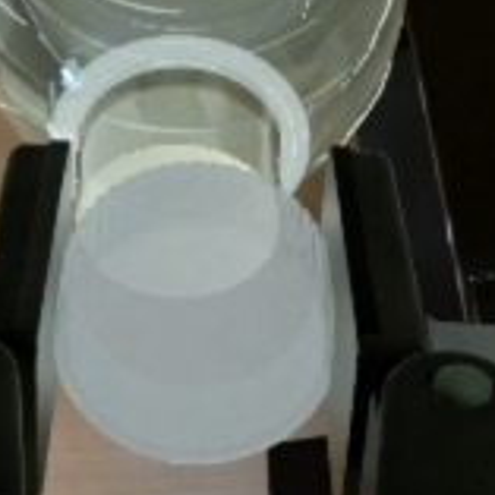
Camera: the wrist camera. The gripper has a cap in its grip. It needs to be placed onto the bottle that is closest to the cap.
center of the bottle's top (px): (177, 224)
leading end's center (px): (196, 284)
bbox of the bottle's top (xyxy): [74, 143, 281, 298]
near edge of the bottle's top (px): (178, 143)
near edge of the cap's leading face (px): (198, 159)
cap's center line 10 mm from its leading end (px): (196, 331)
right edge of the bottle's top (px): (282, 226)
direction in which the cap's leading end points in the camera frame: [0.04, -0.42, 0.91]

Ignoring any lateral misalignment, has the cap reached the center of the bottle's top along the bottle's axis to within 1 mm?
no
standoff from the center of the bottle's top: 14 mm
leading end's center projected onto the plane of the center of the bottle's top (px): (197, 196)
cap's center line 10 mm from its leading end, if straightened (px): (195, 352)
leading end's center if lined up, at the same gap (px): (175, 312)

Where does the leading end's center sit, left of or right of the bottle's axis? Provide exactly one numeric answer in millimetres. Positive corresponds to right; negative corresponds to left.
2

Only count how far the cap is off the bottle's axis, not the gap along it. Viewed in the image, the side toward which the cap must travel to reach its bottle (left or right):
Left

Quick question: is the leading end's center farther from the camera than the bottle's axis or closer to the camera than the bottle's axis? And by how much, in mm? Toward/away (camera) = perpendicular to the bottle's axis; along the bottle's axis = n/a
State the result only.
4 mm closer

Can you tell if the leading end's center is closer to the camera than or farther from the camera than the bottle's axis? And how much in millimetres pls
4 mm closer

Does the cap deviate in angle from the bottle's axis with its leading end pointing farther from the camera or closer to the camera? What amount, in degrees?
15° farther

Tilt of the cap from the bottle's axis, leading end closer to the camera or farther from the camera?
farther

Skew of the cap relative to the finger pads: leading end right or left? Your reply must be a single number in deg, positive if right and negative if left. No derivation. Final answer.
0
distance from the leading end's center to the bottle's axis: 5 mm
